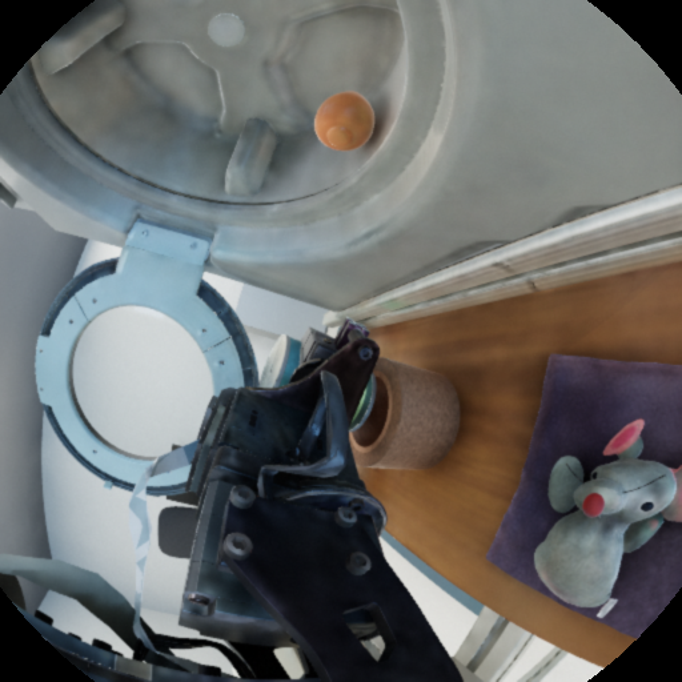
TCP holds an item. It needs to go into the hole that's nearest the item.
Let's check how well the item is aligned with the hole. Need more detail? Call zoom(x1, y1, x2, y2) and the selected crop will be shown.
zoom(210, 330, 430, 550)
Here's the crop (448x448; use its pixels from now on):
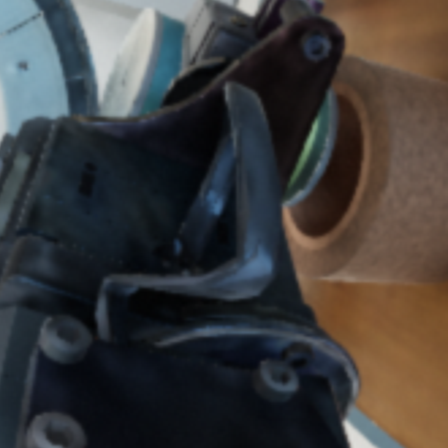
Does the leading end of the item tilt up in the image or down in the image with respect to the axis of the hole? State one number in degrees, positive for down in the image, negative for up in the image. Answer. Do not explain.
5
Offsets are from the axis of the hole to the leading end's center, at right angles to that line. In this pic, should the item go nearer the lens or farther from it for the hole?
Nearer
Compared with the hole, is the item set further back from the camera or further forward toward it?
Further back
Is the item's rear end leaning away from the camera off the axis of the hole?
no
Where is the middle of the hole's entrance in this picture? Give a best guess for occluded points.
(320, 164)
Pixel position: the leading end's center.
(296, 140)
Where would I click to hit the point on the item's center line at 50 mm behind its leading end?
(147, 89)
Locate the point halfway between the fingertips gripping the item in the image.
(196, 92)
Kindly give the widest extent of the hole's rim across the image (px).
147 px
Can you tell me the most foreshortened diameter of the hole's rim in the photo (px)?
73 px
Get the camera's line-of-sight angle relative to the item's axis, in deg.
60°
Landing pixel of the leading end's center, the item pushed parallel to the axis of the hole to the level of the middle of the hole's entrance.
(312, 143)
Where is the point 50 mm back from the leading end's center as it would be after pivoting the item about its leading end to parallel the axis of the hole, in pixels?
(140, 105)
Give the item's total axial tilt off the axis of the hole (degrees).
6°
